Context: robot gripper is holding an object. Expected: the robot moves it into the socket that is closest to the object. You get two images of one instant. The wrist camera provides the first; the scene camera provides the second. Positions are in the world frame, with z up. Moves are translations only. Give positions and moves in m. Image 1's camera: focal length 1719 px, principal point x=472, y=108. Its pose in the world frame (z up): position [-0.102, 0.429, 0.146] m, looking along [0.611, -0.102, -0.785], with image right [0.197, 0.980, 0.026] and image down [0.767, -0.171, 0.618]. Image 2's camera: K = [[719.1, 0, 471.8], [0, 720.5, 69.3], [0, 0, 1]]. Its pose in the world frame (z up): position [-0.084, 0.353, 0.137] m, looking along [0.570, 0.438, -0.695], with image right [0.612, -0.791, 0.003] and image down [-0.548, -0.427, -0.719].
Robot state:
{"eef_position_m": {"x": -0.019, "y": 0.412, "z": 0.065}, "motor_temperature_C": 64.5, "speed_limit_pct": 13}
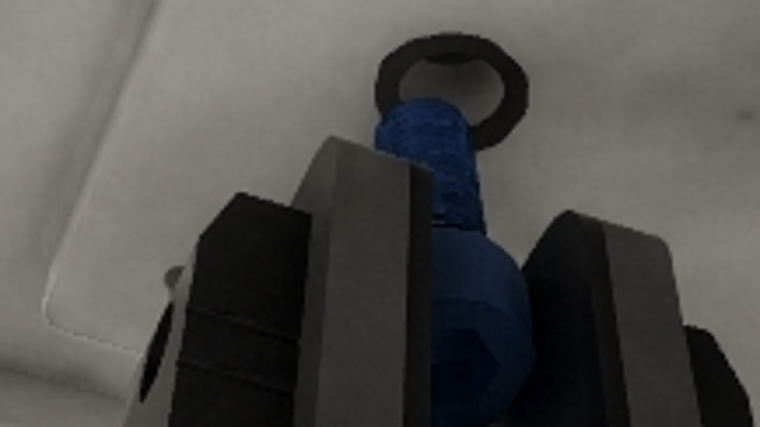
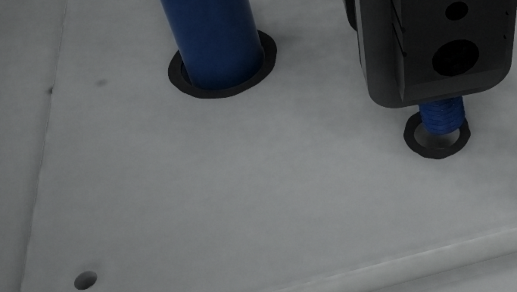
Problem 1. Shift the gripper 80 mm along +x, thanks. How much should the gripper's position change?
{"x": 0.080, "y": 0.000, "z": 0.000}
